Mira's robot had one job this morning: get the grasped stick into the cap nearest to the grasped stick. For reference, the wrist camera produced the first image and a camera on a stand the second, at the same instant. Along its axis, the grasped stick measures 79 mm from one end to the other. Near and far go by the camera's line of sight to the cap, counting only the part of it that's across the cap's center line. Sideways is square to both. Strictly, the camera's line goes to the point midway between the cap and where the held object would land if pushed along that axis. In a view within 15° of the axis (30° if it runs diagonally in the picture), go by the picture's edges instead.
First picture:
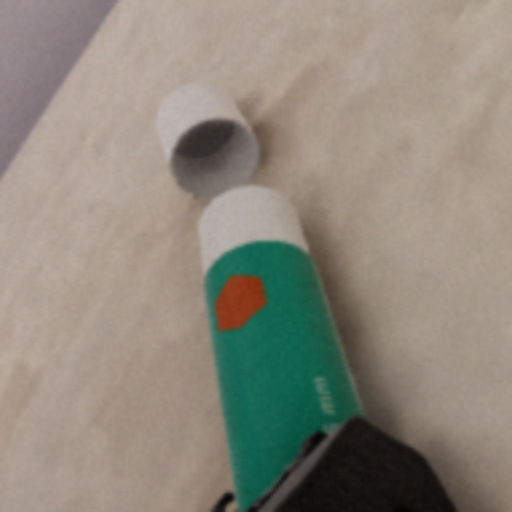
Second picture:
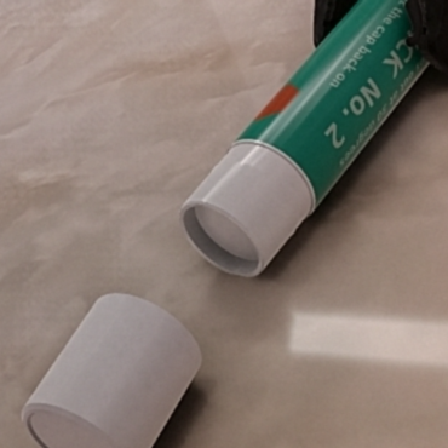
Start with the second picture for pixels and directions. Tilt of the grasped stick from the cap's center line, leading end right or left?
left

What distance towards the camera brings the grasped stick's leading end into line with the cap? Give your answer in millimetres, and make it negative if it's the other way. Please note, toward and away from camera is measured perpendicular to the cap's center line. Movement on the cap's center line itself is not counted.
0.4

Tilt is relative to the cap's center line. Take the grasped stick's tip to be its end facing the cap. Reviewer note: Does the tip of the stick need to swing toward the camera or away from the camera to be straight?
The tip needs to swing 8° toward the camera.

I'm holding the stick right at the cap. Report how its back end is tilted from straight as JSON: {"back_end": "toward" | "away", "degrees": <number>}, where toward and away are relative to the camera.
{"back_end": "toward", "degrees": 8}
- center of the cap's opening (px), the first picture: (215, 159)
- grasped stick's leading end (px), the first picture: (247, 223)
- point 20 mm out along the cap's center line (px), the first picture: (238, 206)
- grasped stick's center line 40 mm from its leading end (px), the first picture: (287, 396)
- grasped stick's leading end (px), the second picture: (219, 241)
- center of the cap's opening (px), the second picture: (146, 336)
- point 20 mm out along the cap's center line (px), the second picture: (202, 249)
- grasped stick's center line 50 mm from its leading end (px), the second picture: (363, 68)
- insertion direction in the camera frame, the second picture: [-0.44, 0.71, -0.55]
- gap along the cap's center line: 23.8 mm
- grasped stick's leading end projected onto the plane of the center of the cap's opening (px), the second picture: (155, 343)
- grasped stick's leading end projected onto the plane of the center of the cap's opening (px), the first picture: (219, 166)

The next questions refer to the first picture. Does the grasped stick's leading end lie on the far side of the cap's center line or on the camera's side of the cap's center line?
far side
